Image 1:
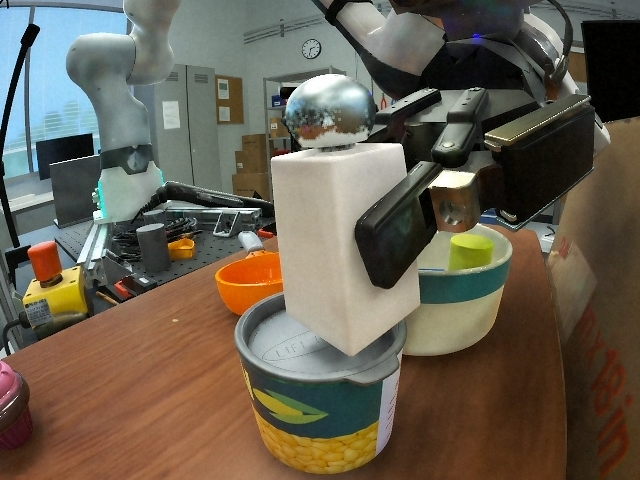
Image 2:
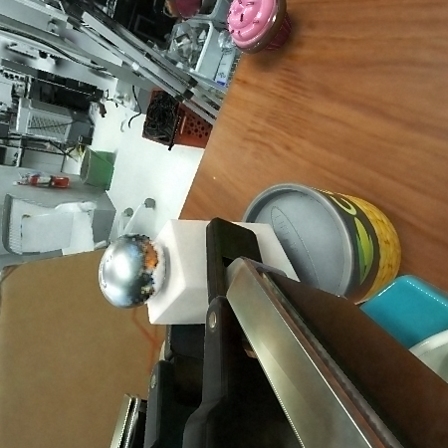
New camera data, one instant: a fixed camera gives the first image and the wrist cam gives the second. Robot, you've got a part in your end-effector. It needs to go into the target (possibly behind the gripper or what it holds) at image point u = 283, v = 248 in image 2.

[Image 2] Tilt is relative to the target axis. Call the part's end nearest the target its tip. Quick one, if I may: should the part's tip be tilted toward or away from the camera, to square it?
Away
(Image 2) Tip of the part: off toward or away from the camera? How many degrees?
Toward, 2.8°
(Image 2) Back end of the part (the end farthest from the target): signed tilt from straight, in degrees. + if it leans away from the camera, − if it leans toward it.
2.8°
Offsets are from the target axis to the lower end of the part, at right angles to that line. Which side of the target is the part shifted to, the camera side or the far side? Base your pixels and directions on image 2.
The far side, 8.4 mm.
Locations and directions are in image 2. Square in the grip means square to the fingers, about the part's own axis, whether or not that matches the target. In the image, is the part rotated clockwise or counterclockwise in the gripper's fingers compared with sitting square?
clockwise
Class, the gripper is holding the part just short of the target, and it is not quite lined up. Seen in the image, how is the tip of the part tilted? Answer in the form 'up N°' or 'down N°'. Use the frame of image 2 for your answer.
down 5.6°
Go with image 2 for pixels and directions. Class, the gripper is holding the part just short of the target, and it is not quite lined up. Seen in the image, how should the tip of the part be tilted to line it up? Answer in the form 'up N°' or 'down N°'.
up 5.6°
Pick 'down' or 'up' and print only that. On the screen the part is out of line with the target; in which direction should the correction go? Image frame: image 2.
up
